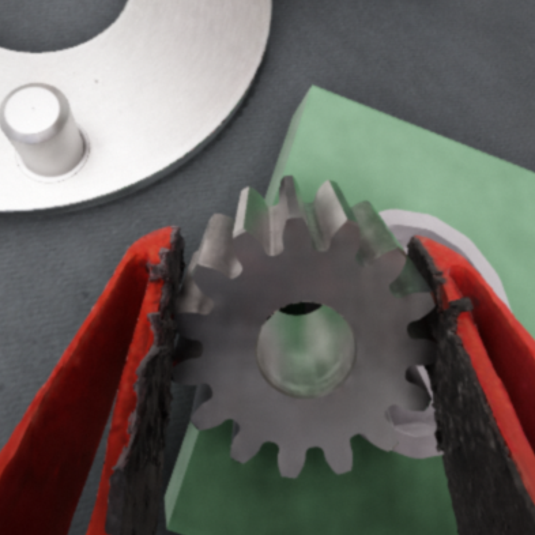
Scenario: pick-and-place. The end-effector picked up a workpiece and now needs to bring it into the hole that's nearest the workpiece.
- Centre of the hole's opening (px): (413, 322)
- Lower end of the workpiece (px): (296, 278)
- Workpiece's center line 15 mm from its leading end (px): (301, 316)
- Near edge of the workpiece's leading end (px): (191, 284)
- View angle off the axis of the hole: 26 deg
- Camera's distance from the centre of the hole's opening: 13.2 cm
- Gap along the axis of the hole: 11.9 mm
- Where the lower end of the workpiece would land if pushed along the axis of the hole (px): (283, 284)
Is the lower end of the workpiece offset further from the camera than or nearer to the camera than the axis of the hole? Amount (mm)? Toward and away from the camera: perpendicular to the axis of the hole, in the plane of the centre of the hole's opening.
28.3 mm nearer
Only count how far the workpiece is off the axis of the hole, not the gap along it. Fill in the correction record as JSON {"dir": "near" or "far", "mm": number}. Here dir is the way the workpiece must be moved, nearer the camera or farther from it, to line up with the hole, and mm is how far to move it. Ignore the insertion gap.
{"dir": "far", "mm": 28.3}
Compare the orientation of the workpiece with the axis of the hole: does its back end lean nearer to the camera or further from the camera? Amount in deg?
17 deg nearer
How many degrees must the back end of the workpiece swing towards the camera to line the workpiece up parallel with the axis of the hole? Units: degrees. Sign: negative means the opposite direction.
-17
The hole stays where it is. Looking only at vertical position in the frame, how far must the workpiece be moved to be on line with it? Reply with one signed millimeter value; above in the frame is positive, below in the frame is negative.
-12.8 mm
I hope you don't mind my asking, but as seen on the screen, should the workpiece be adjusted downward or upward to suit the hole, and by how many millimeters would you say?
Downward, 12.8 mm
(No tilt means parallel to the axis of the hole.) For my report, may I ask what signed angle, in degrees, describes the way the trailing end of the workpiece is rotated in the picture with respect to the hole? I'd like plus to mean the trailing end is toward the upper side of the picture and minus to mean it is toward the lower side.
-28°
